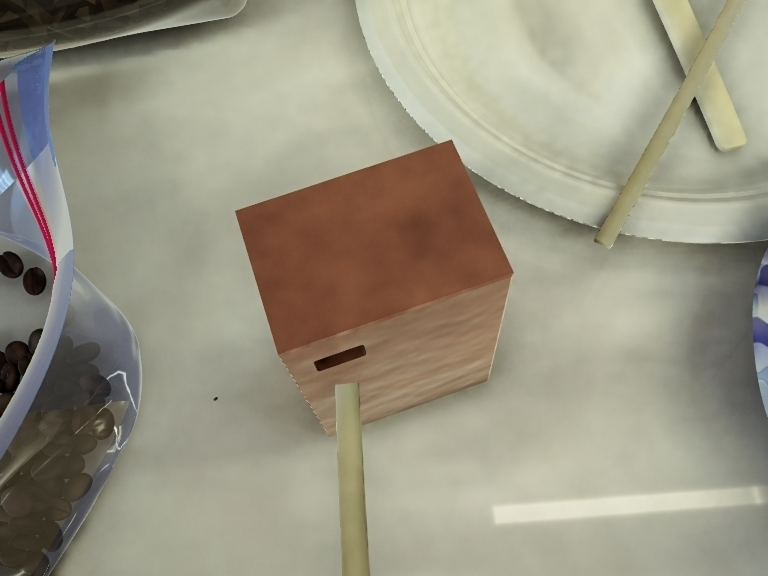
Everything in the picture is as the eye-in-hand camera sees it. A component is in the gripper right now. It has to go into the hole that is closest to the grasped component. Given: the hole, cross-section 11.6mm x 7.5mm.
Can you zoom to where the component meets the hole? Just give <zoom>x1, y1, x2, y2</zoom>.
<zoom>250, 320, 440, 510</zoom>
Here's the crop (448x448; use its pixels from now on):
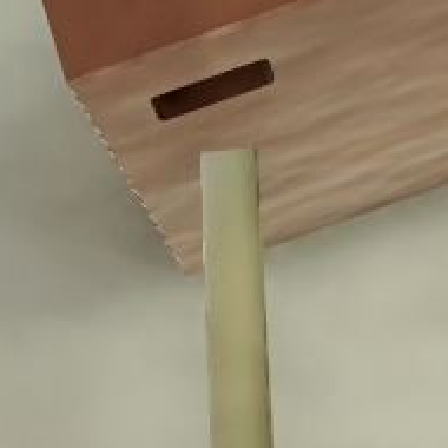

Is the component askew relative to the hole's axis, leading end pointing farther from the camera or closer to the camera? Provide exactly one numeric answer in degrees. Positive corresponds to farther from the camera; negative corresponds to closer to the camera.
9

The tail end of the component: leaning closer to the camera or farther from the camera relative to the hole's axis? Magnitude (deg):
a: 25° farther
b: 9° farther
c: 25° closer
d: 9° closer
d

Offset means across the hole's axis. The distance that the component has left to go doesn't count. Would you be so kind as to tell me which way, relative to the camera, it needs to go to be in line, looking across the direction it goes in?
Toward the camera

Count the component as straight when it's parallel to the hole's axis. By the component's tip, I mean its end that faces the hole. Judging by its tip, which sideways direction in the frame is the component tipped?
Right

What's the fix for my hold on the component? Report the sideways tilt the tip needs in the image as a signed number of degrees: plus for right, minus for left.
-12°

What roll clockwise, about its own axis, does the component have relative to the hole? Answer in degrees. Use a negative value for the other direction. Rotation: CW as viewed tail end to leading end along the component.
1

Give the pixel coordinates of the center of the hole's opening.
(213, 90)

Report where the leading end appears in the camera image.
(228, 153)

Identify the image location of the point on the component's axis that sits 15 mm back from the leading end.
(244, 306)

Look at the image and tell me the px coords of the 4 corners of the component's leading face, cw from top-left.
(199, 152), (255, 144), (258, 153), (202, 161)

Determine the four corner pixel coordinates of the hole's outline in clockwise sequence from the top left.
(148, 98), (268, 56), (275, 82), (160, 122)

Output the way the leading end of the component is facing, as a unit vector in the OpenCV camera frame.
[-0.12, -0.83, 0.54]

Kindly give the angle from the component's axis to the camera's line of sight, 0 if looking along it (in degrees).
64°

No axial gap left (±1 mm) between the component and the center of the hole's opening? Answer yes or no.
No

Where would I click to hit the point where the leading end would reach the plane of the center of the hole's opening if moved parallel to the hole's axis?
(210, 99)
